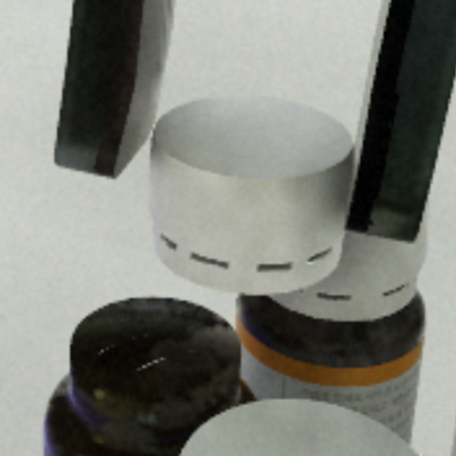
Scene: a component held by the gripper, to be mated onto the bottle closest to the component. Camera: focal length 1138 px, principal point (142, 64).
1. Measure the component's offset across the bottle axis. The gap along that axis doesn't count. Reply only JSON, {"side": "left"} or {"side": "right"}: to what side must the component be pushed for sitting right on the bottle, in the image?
{"side": "left"}
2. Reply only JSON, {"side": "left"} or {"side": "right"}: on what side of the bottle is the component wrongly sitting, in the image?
{"side": "right"}
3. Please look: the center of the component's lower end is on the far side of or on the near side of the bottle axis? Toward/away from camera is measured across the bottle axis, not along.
far side
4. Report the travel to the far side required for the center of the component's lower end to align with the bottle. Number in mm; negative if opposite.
-8.2
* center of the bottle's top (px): (155, 344)
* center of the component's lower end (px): (246, 243)
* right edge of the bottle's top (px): (242, 349)
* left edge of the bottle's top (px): (69, 339)
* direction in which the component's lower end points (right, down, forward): [-0.02, 0.93, 0.36]
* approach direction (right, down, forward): [-0.02, 0.93, 0.37]
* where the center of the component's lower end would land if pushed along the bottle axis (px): (242, 305)
